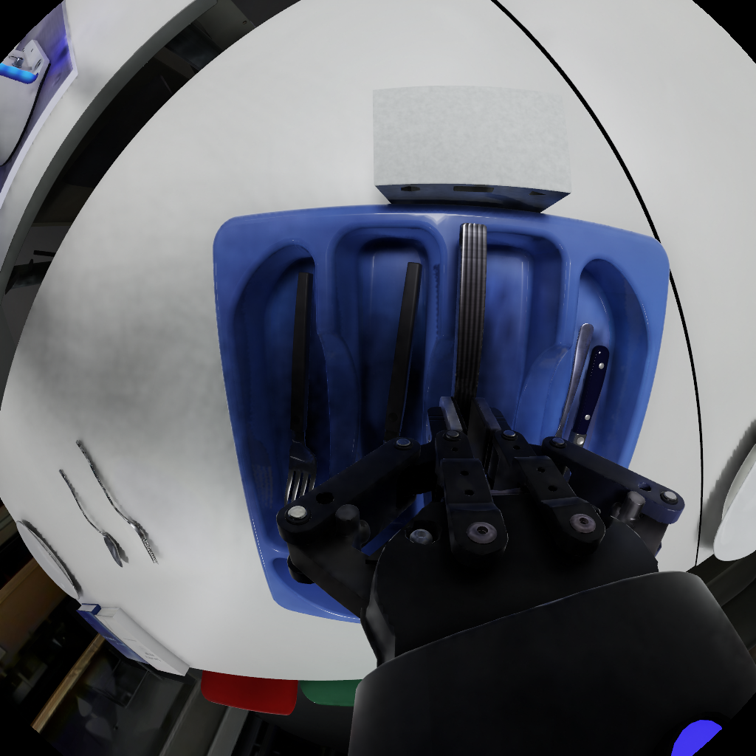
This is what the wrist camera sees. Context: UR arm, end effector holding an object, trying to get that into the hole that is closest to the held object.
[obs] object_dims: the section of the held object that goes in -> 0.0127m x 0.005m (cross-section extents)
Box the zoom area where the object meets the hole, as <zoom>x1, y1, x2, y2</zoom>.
<zoom>400, 160, 580, 340</zoom>
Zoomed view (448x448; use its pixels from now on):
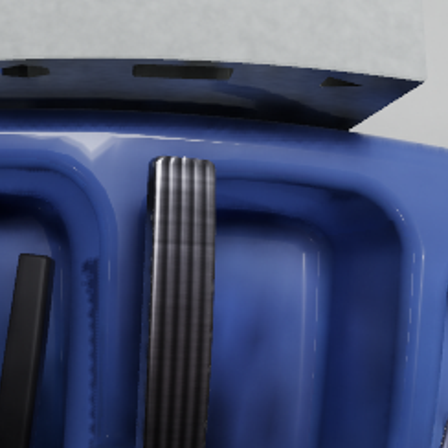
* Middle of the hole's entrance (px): (182, 72)
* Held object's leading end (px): (182, 158)
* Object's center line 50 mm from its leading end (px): (170, 430)
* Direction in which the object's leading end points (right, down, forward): [0.00, -0.95, -0.33]
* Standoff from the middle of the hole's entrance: 16.8 mm
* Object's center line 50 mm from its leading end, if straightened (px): (177, 431)
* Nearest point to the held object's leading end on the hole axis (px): (184, 160)
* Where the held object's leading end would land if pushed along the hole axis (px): (180, 69)

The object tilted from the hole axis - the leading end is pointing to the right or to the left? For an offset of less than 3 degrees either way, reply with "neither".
neither

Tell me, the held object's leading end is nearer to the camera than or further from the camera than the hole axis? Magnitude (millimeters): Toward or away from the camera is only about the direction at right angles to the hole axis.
Nearer, 2.0 mm

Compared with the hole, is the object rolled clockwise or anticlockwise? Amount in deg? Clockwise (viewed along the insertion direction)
Clockwise, 19 degrees

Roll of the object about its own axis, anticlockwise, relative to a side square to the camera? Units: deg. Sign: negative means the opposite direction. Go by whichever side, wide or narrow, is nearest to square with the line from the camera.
-23
